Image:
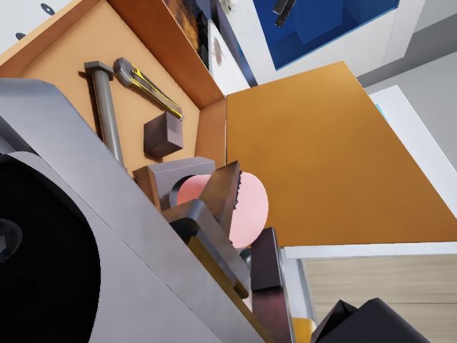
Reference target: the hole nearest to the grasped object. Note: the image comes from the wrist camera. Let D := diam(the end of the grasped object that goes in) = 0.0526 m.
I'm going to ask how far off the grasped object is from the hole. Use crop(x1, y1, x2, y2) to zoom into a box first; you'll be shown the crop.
crop(130, 150, 260, 280)
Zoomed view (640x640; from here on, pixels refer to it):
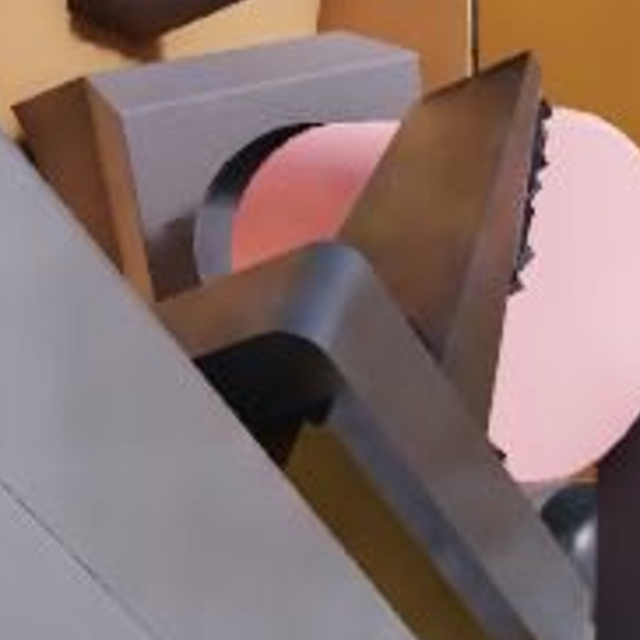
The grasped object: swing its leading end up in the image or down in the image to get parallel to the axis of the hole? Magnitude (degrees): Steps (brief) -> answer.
Leading end at (345, 239)
50 mm back along its center line: (475, 274)
If it were straight, that would be at (459, 330)
The difference has a component of 48.9 px up in the image
At about 5.3 px/mm, that's 48.9 / 5.3 = 9.2 mm
Its back end leans asin(9.2 / 50) = 11° that way, so its leading end points down in the image
So: Up, 11 degrees
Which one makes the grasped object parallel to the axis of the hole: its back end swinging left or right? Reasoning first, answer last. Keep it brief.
Leading end at (345, 239)
50 mm back along its center line: (475, 274)
If it were straight, that would be at (459, 330)
The difference has a component of 19.4 px right
At about 5.11 px/mm, that's 19.4 / 5.11 = 3.8 mm
Its back end leans asin(3.8 / 50) = 4° that way, so its leading end points left
So: Left
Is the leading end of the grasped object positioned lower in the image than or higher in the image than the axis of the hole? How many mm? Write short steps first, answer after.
Leading end at (345, 239), hole at (303, 227)
Gap along the axis ≈ 27.1 mm
Pushed straight in, it lands at (302, 204)
Its miss has a component of 23.0 px up in the image
Scale that way ≈ 3.78 px/mm
Offset = 23.0 / 3.78 = 6.1 mm
So: Higher, 6.1 mm
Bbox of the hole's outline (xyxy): [193, 123, 400, 329]
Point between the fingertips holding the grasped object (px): (574, 263)
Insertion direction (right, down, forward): [-0.53, -0.19, 0.82]
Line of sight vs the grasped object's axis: 28 degrees
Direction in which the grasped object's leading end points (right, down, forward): [-0.59, 0.01, 0.81]
